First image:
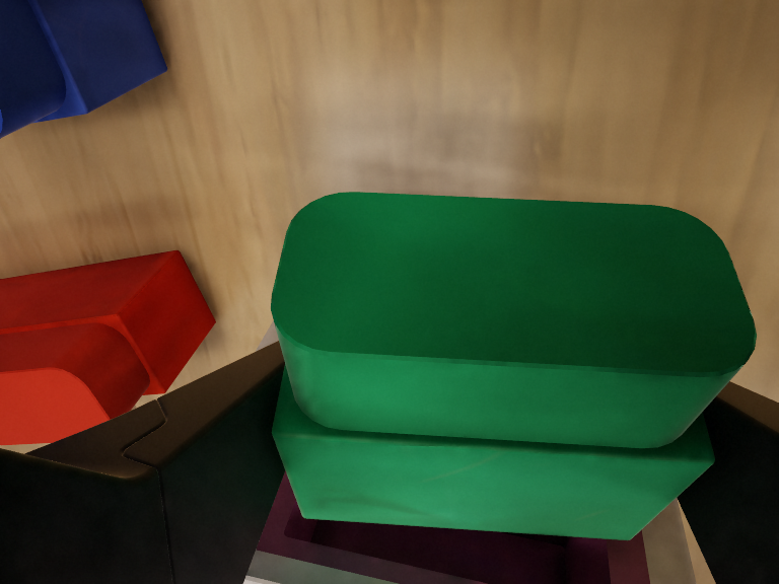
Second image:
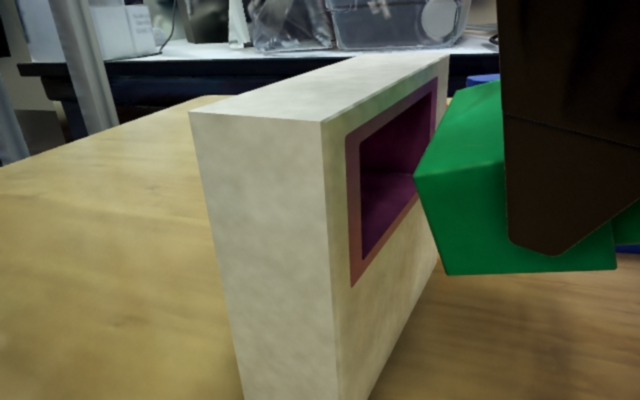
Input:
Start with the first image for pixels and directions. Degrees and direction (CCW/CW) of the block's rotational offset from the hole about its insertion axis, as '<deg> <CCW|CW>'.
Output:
8 CCW
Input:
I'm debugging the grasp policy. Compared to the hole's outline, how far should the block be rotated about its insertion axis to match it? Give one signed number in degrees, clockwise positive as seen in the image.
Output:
8°
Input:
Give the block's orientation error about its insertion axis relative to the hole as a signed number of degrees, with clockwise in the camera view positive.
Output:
-8°
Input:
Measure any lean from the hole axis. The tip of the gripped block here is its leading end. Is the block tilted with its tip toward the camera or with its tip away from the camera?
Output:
It's tilted 17° with its tip away from the camera.
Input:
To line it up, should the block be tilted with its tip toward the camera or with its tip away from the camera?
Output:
Tilt it 17° with its tip toward the camera.
